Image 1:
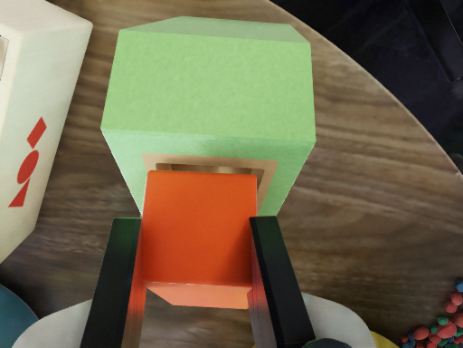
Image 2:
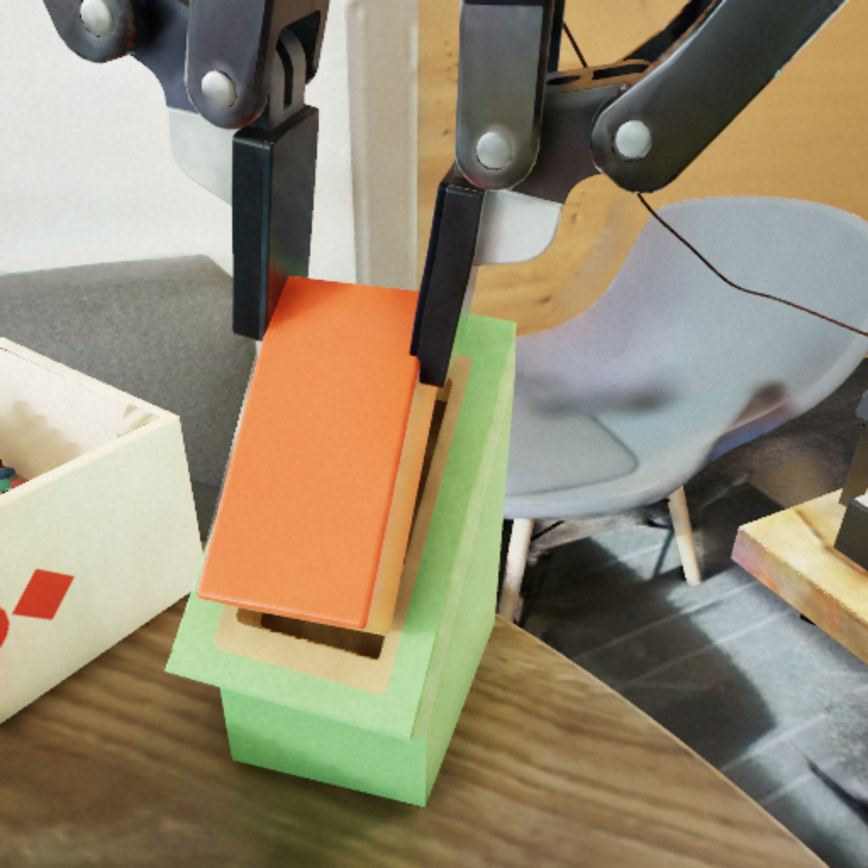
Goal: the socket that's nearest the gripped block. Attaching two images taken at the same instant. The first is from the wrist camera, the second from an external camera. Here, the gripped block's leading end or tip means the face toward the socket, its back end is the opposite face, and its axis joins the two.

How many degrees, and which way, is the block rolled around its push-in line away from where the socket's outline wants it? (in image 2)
4° counterclockwise.
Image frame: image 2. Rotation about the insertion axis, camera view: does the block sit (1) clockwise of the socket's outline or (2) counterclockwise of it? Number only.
2
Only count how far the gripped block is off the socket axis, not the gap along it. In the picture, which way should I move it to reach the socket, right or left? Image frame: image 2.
left
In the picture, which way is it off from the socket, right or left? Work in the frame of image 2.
right
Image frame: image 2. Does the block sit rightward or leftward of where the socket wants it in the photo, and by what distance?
Rightward, 0.9 mm
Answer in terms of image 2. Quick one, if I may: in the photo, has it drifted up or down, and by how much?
Up, 3.5 mm
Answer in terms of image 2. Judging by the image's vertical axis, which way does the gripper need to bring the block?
Down
